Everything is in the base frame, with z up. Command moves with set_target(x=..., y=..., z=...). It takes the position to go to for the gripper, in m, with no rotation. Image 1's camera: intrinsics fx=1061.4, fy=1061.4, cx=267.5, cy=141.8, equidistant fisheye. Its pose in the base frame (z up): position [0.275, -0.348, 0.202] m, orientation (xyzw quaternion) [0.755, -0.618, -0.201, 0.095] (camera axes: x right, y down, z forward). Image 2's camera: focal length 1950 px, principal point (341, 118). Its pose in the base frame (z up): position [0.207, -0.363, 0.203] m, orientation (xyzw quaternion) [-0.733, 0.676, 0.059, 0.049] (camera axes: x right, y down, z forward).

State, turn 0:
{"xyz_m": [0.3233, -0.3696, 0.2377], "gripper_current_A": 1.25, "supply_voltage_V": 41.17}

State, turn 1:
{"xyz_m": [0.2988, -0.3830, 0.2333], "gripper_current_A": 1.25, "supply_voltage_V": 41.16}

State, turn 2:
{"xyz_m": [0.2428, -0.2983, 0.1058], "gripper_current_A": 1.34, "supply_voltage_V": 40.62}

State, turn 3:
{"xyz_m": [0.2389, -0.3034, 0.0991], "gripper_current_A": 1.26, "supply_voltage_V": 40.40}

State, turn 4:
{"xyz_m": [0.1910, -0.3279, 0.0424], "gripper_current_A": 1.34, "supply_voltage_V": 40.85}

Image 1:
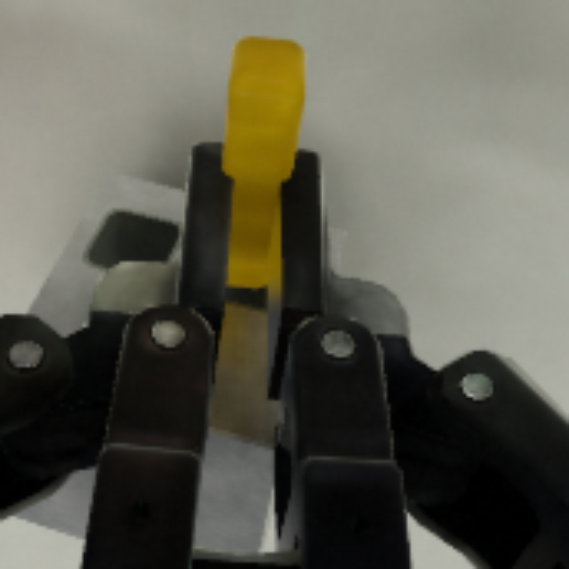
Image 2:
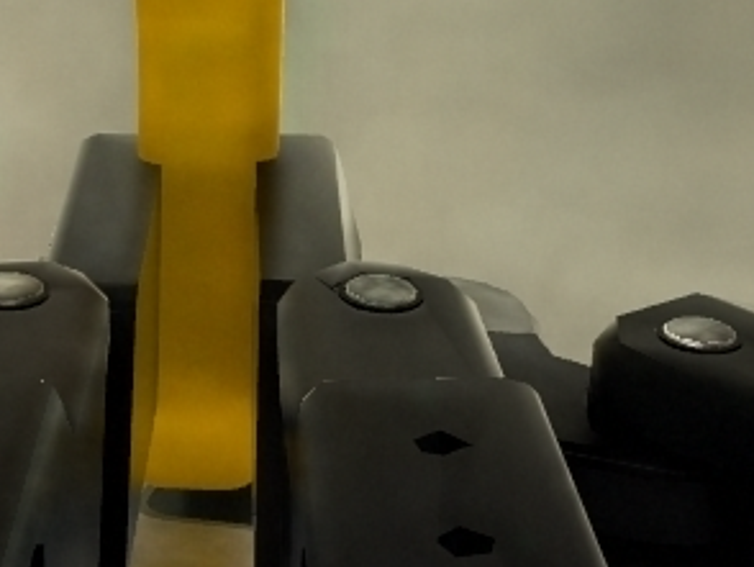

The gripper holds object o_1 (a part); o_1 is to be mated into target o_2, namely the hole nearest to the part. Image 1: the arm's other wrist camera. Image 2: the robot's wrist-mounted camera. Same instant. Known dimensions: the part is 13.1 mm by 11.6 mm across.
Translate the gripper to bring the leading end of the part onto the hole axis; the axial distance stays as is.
set_target(x=0.1910, y=-0.3319, z=0.0424)

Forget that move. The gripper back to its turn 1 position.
set_target(x=0.2988, y=-0.3830, z=0.2333)

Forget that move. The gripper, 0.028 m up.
set_target(x=0.1910, y=-0.3279, z=0.0704)

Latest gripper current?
1.34 A
